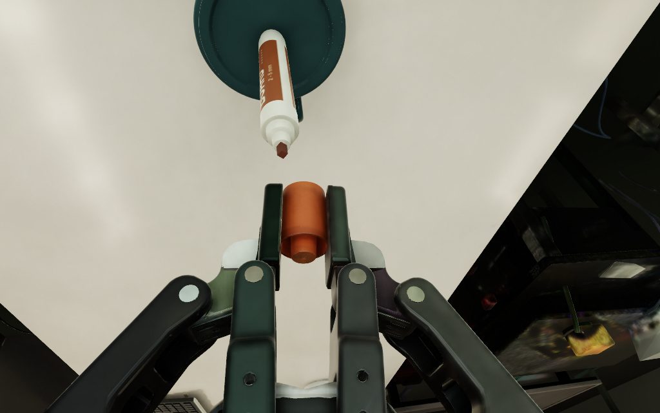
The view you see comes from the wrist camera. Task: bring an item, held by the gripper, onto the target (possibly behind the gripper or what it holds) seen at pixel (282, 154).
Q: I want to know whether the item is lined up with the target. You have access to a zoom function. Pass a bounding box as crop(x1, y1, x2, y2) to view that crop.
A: crop(220, 120, 350, 250)
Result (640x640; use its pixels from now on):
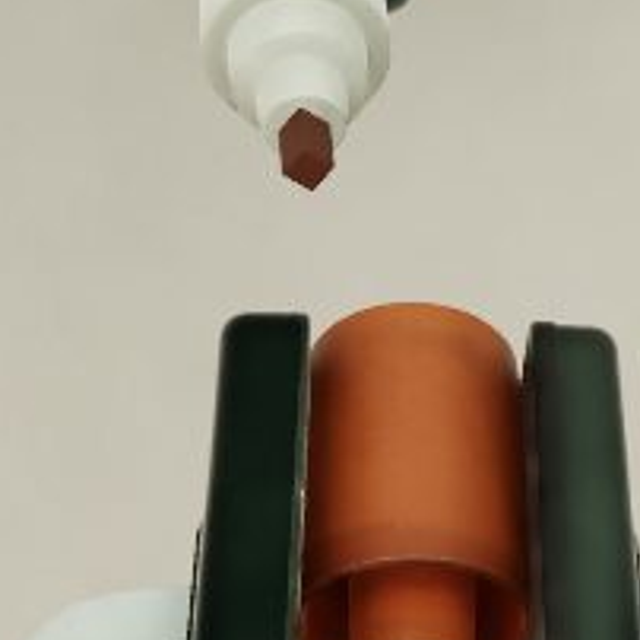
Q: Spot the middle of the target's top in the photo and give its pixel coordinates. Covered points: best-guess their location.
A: (308, 172)
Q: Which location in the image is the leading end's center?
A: (412, 370)
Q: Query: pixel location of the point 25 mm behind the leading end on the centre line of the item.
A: (412, 621)
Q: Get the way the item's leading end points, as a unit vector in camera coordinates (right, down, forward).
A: [-0.05, -0.79, 0.61]
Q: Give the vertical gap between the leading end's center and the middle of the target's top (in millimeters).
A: 16.5 mm
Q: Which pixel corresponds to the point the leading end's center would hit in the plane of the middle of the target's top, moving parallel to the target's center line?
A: (394, 242)
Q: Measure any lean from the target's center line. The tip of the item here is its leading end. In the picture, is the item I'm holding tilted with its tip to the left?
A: No
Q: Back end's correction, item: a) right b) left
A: a
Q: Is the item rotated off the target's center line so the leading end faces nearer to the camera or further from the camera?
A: nearer
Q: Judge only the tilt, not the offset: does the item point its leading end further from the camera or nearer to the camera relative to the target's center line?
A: nearer
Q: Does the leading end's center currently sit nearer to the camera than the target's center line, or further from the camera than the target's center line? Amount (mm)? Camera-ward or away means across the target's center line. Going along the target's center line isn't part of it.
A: further, 9.2 mm
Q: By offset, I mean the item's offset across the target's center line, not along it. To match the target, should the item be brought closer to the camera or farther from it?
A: Closer
